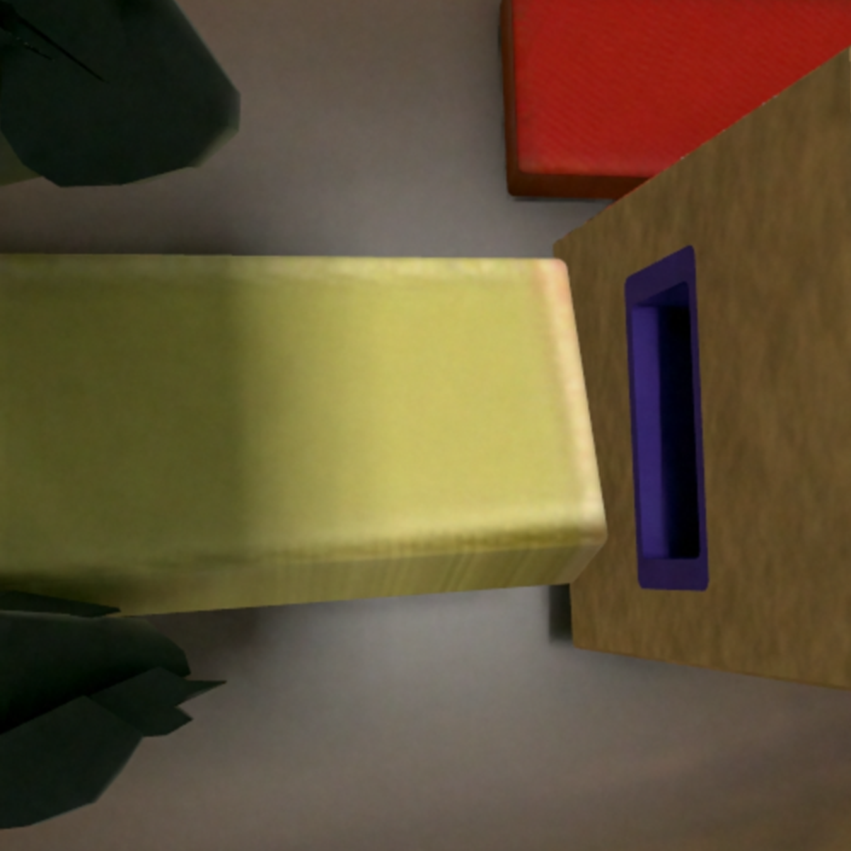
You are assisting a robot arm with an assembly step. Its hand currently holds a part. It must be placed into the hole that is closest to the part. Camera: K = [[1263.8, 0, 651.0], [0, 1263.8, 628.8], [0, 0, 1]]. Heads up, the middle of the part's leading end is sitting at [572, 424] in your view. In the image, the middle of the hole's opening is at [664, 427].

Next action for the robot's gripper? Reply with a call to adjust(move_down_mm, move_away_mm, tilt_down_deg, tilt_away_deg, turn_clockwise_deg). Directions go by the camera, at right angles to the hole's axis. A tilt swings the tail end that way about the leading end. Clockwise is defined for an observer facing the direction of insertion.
adjust(0.3, 12.3, -2, -6, 17)
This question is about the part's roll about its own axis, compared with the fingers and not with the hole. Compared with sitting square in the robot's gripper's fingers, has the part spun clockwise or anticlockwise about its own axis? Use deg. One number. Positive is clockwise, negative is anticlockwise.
-20
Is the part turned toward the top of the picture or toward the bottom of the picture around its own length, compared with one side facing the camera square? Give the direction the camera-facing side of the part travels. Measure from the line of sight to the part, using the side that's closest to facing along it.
up
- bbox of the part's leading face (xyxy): [538, 254, 612, 585]
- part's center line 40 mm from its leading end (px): [146, 438]
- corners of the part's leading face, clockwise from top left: [567, 254], [612, 541], [576, 585], [538, 324]
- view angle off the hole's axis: 64°
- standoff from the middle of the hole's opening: 0.0162 m
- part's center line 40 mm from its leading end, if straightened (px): [145, 426]
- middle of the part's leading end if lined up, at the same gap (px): [531, 427]
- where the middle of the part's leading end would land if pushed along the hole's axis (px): [714, 424]
